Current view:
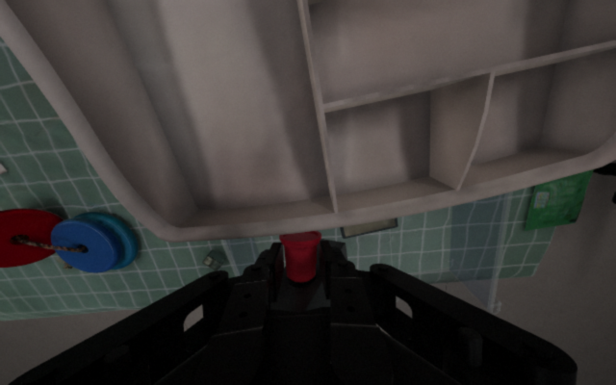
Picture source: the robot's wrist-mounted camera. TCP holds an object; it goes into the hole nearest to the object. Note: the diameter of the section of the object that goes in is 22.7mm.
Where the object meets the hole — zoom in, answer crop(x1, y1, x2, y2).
crop(260, 210, 380, 330)
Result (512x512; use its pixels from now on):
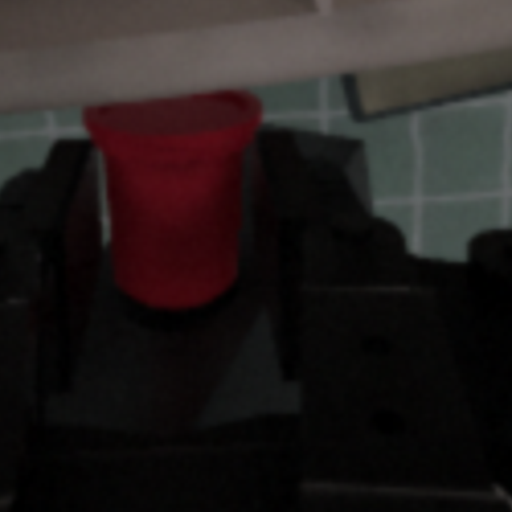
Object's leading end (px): [176, 281]
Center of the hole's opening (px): [179, 276]
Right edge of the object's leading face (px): [233, 276]
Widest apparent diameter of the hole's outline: 136 px
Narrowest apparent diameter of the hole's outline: 97 px
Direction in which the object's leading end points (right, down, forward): [0.01, 1.00, 0.08]
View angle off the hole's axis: 48.3°
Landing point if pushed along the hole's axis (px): [181, 305]
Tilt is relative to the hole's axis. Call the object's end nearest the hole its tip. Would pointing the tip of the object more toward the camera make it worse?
Yes
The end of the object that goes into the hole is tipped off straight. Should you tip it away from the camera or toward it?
away
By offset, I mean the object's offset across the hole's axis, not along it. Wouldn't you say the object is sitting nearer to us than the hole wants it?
Yes
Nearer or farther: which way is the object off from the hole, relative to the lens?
Nearer
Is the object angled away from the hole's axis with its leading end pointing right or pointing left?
Left
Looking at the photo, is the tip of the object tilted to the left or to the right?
To the left.
